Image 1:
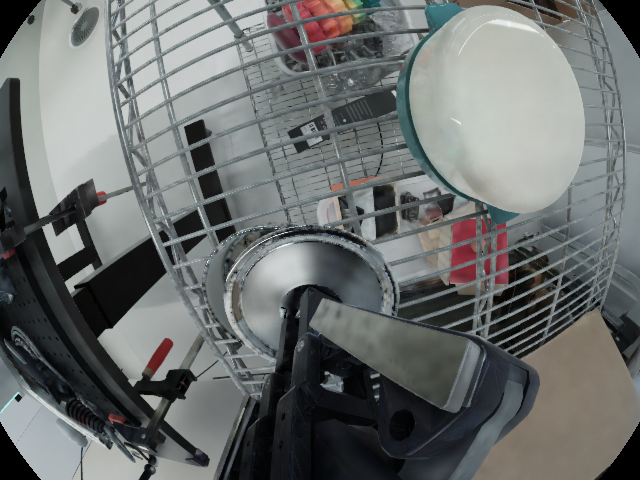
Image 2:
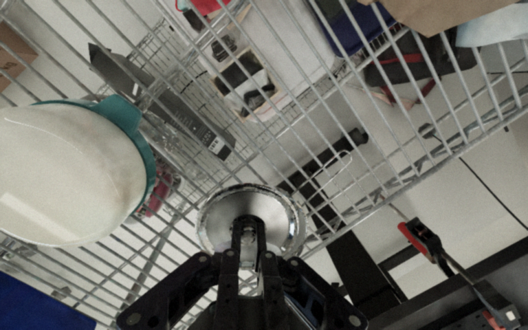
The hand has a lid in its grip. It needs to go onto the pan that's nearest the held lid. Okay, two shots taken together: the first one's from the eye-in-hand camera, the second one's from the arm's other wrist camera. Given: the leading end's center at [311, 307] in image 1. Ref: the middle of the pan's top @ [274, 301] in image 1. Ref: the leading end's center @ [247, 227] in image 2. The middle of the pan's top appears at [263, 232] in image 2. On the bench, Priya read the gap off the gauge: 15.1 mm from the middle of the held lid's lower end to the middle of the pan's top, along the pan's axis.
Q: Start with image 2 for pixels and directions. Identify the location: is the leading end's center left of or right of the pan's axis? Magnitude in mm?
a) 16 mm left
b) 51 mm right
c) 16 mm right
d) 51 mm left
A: a

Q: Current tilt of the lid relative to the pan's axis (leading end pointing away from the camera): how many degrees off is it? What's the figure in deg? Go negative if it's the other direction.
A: 1

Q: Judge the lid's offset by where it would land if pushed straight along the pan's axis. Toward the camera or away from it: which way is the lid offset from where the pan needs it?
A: Toward

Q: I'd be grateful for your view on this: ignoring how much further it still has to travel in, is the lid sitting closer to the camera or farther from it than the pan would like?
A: closer

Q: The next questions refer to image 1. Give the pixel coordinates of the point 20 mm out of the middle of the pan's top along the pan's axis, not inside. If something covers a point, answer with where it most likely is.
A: [269, 321]

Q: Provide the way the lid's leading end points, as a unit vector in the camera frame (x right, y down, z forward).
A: [-0.03, -0.35, 0.94]

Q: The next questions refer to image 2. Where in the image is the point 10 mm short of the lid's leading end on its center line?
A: [247, 234]

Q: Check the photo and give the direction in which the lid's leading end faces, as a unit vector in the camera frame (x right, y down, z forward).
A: [-0.06, -0.35, 0.94]

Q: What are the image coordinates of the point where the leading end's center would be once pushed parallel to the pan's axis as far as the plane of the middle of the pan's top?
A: [248, 218]

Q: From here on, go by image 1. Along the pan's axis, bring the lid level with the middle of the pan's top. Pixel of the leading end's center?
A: [311, 293]
